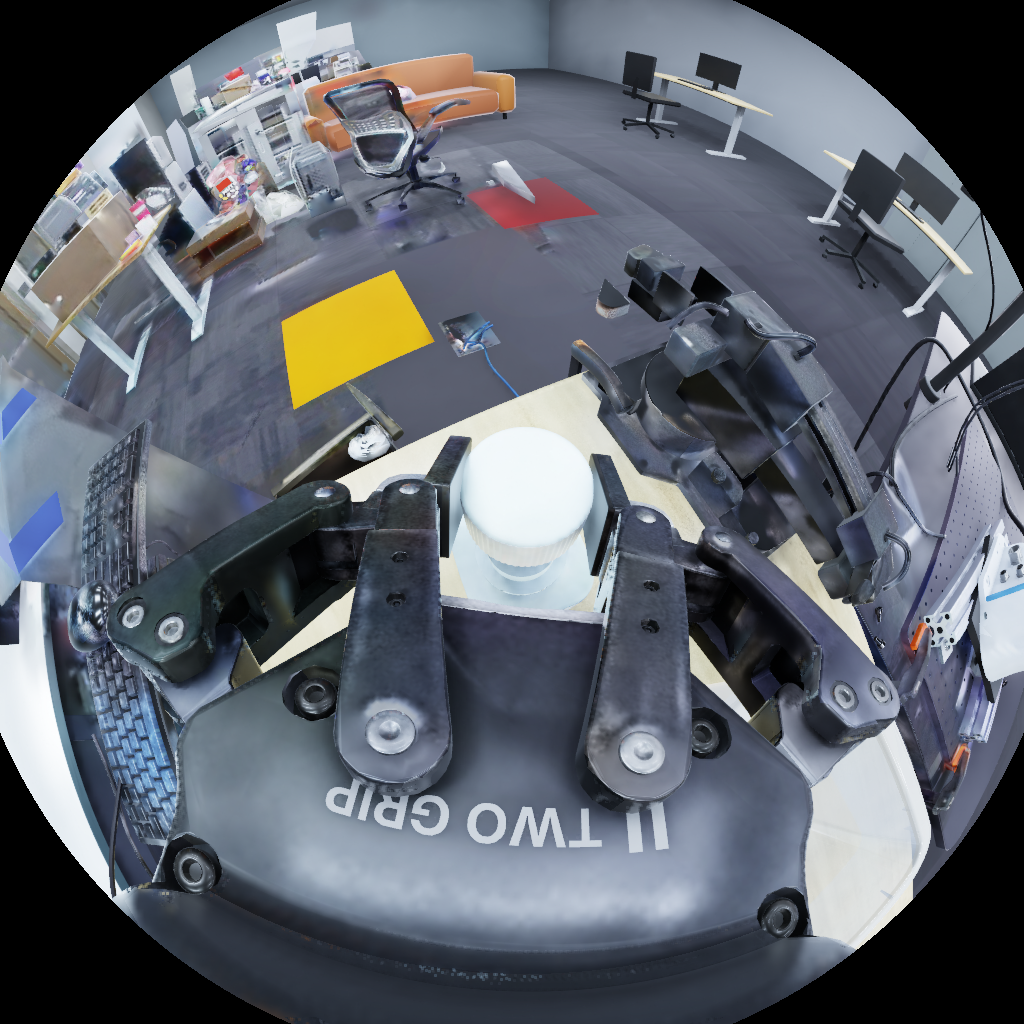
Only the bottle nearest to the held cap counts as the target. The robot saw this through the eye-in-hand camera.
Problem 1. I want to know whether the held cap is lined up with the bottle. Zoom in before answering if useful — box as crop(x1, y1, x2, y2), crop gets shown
crop(420, 430, 600, 610)
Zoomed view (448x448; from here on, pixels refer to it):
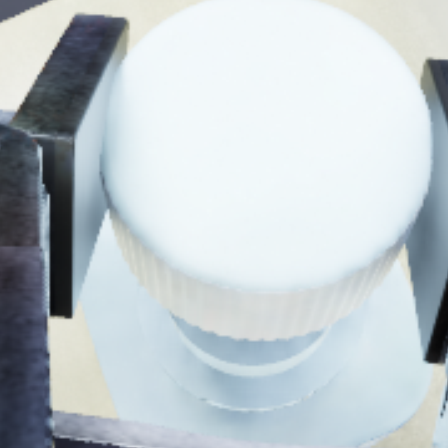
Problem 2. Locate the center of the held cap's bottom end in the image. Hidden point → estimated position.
(259, 196)
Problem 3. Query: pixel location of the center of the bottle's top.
(253, 275)
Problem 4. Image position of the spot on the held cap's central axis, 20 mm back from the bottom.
(267, 129)
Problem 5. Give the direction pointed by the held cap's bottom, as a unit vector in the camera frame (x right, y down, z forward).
[-0.02, 0.38, 0.92]
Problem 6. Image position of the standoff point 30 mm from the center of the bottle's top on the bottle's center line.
(255, 214)
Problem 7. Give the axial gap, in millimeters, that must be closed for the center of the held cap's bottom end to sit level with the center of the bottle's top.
Can't tell exactly when looking along the axis: about 8 to 23 mm. A side view would settle it.
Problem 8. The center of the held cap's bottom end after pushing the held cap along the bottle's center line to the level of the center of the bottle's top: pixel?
(257, 239)
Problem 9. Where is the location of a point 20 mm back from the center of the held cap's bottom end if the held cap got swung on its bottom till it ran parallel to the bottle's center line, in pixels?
(262, 138)
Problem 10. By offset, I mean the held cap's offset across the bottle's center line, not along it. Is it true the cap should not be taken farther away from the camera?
Yes
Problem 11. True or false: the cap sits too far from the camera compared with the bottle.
True
